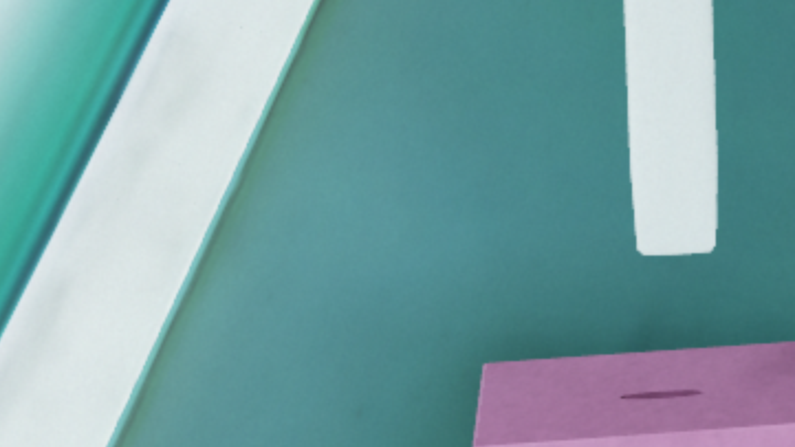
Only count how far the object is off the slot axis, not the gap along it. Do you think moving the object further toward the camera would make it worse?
Yes
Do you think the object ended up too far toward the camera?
Yes
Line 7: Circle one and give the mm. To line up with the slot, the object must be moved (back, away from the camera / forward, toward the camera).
Back, away from the camera, 5.0 mm
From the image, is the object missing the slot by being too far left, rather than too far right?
No
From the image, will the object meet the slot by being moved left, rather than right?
Yes
